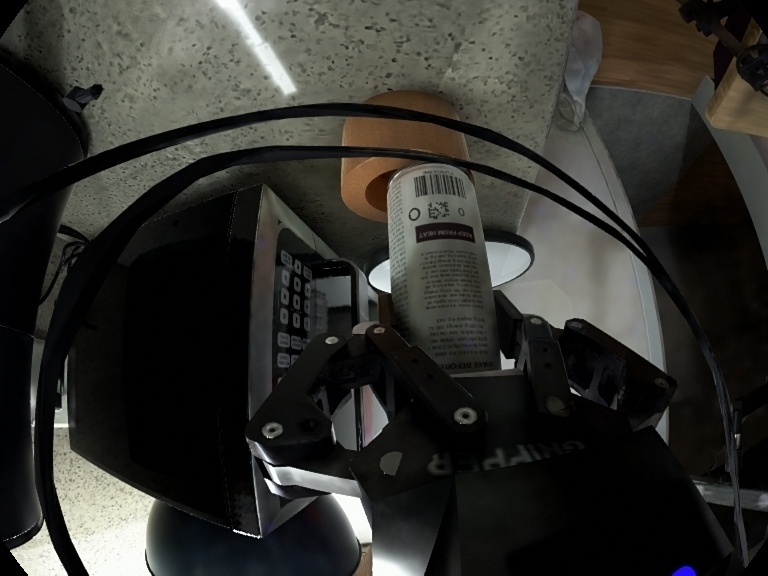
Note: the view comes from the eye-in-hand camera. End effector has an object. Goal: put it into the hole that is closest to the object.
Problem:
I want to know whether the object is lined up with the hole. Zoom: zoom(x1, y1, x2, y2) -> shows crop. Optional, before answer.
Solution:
zoom(260, 90, 580, 410)
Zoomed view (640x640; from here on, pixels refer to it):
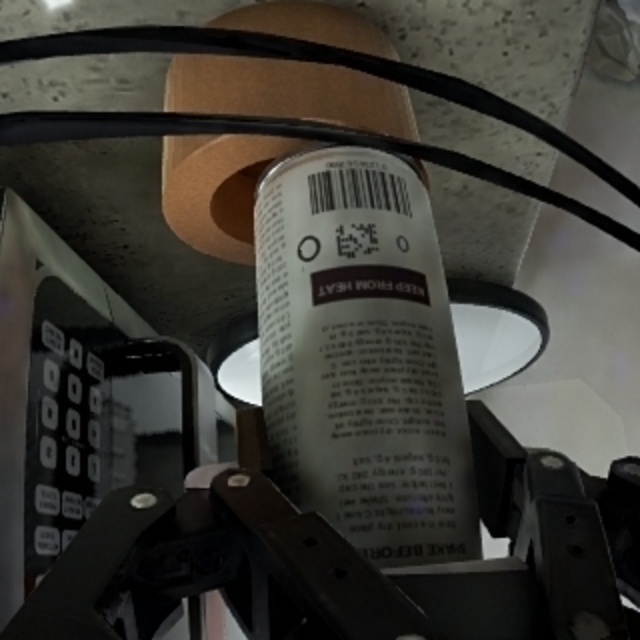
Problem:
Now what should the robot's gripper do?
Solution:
Swing the object's back end 3.6° farther from the camera, pivoting on its leading end. Shift the object 14.0 mm left and 9.8 mm farther from the camera. Then guide it straight in.
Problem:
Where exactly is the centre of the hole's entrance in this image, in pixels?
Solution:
(296, 207)
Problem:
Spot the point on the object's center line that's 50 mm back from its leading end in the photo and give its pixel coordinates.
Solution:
(356, 337)
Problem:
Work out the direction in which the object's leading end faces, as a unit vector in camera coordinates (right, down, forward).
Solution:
[-0.03, -0.94, 0.33]
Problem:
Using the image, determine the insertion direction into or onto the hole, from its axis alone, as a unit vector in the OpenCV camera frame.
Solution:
[-0.04, -0.96, 0.27]
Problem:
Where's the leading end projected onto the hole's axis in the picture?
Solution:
(297, 213)
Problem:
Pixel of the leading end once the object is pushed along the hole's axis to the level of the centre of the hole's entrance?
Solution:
(338, 186)
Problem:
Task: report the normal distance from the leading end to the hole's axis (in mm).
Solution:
17.1 mm
